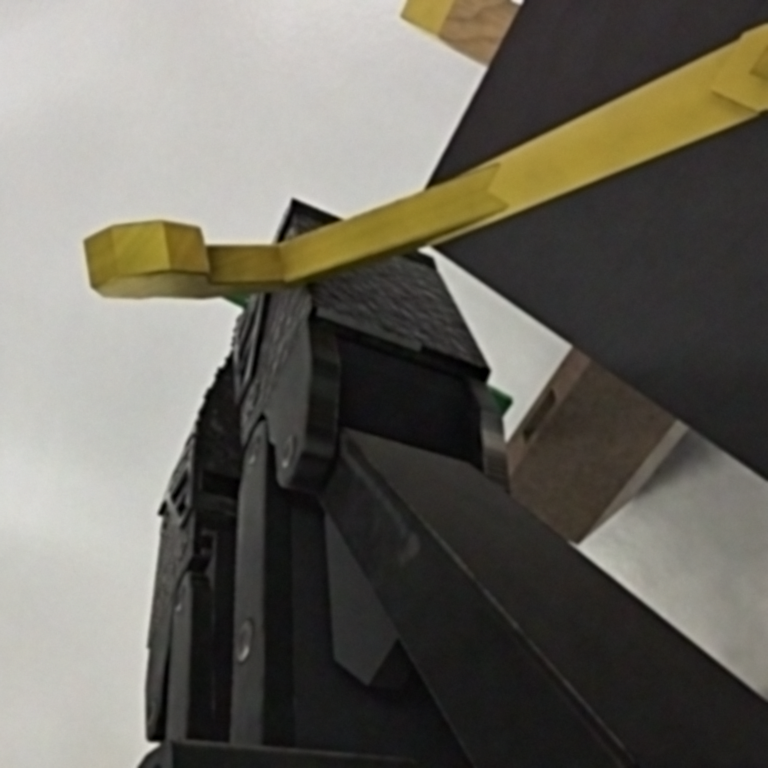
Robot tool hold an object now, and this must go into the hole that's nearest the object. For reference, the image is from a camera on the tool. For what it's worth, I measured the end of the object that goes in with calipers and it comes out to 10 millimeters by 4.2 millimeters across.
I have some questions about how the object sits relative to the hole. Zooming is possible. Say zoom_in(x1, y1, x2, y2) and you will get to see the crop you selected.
zoom_in(460, 350, 580, 470)
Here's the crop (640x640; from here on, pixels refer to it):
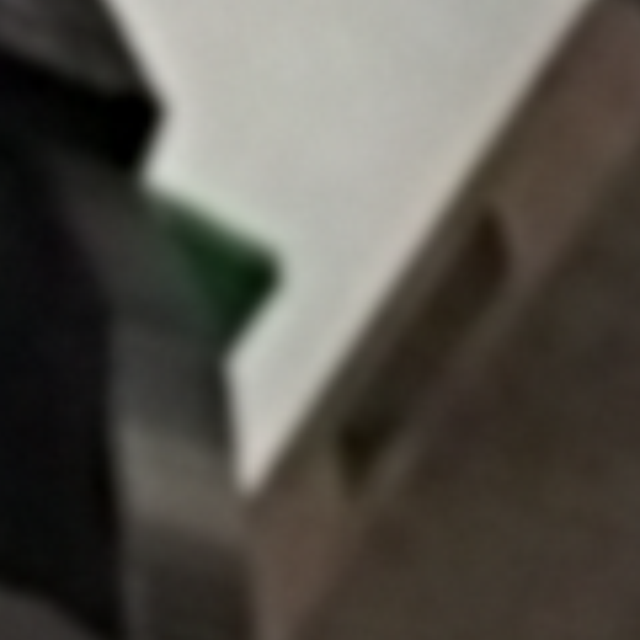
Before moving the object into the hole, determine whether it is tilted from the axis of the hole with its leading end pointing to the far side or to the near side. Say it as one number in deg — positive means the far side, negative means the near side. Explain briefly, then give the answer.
If it were straight, the object would be seen about 75° from end-on
It's seen about 74° from end-on
Its tail end leans 75 - 74 = 1° to the near side, so its leading end points to the far side
Answer: 1
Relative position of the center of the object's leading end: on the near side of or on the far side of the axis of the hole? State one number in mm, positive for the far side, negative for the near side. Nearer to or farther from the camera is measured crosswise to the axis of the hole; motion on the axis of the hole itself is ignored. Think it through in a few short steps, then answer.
Leading end at (233, 346), hole at (420, 353)
Gap along the axis ≈ 6.5 mm
Pushed straight in, it lands at (351, 409)
Its miss has a component of 33.4 px to the far side
Scale that way ≈ 6.56 px/mm
Offset = 33.4 / 6.56 = 5.1 mm
Answer: 5.1
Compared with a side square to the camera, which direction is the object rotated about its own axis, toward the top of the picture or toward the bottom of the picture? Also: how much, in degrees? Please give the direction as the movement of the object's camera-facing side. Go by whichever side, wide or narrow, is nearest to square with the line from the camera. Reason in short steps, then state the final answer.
Across its leading end, its midline runs from (178, 425) to (289, 265)
Square to the camera, that would run from (183, 440) to (282, 252)
So it's rolled about 24° toward the bottom of the picture
Answer: Down, 24°
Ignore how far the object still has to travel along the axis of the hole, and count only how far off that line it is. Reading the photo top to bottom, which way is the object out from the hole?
Toward the bottom
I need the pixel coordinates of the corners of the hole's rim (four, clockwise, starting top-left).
(493, 196), (517, 265), (345, 511), (329, 434)
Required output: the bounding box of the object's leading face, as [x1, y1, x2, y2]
[178, 258, 289, 434]
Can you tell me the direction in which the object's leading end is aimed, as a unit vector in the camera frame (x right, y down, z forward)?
[0.89, 0.45, 0.09]
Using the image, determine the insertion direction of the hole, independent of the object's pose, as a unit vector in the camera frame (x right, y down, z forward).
[0.88, 0.47, 0.09]
